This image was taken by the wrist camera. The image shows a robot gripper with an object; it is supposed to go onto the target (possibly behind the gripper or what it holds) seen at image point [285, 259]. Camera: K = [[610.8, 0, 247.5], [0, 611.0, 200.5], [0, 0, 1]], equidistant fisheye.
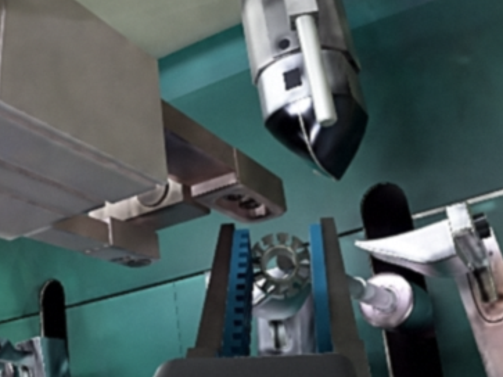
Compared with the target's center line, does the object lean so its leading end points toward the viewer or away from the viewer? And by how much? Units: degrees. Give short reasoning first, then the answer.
Leading end at [280, 269]
10 mm back along its center line: [279, 264]
If it were straight, that would be at [266, 263]
The difference has a component of 11.6 px toward the viewer
At about 3.26 px/mm, that's 11.6 / 3.26 = 3.6 mm
Its tail end leans asin(3.6 / 10) = 21° that way, so its leading end points away from the viewer
=> 21° away
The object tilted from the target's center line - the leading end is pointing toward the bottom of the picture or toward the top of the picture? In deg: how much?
7° down
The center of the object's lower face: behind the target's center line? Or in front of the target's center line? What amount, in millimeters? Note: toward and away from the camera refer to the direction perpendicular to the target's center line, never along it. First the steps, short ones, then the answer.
Leading end at [280, 269], target at [285, 259]
Gap along the axis ≈ 5.0 mm
Pushed straight on, it lands at [287, 271]
Its miss has a component of 6.8 px toward the viewer
Scale that way ≈ 3.03 px/mm
Offset = 6.8 / 3.03 = 2.2 mm
=> 2.2 mm in front
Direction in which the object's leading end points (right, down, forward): [0.08, 0.25, 0.96]
